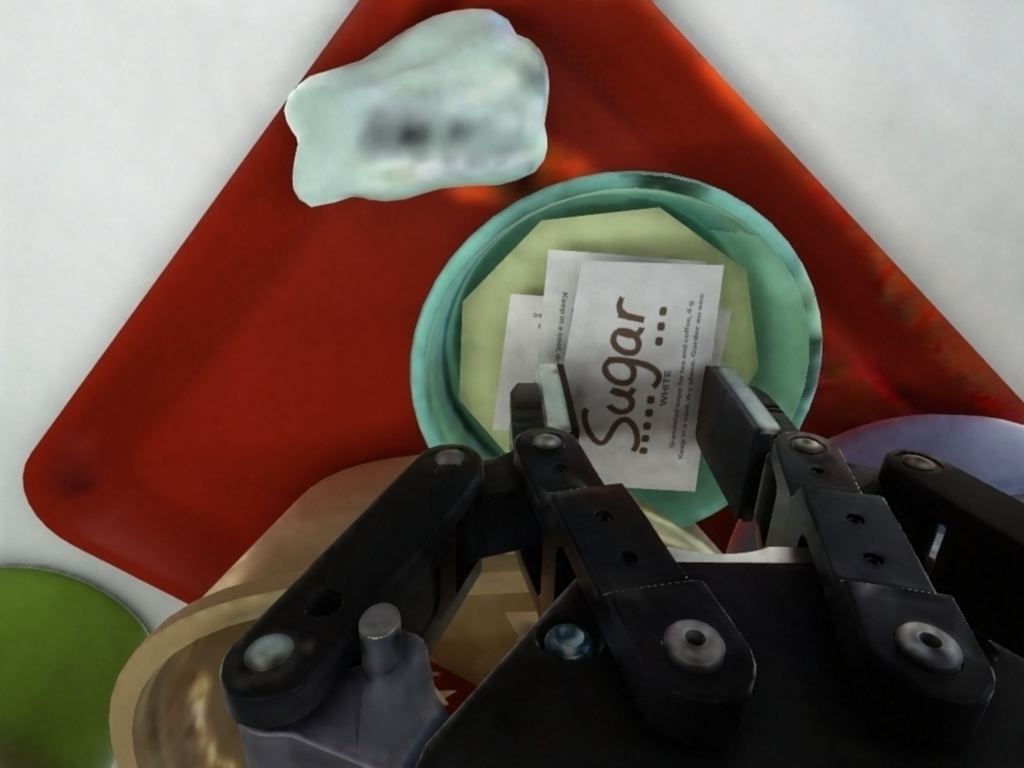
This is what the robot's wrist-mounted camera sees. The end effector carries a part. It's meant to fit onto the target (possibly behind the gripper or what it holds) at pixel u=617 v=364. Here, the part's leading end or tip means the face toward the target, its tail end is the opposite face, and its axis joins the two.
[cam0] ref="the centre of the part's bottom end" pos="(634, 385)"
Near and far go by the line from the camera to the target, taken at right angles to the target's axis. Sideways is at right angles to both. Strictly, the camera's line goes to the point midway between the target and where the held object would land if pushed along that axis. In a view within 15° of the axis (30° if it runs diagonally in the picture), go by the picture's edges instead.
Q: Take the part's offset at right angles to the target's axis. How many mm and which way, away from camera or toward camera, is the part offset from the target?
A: 2 mm away from the camera.

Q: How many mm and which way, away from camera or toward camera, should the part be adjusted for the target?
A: 2 mm toward the camera.

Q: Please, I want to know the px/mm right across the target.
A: 3.7

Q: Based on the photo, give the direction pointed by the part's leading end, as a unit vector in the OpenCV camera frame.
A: [-0.02, -0.46, 0.89]

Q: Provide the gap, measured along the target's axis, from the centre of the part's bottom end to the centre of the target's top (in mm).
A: 11 mm

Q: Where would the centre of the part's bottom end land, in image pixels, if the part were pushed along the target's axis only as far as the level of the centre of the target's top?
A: (626, 366)

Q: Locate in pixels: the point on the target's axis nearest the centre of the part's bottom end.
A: (624, 383)

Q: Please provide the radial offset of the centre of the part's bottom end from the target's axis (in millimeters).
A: 3 mm
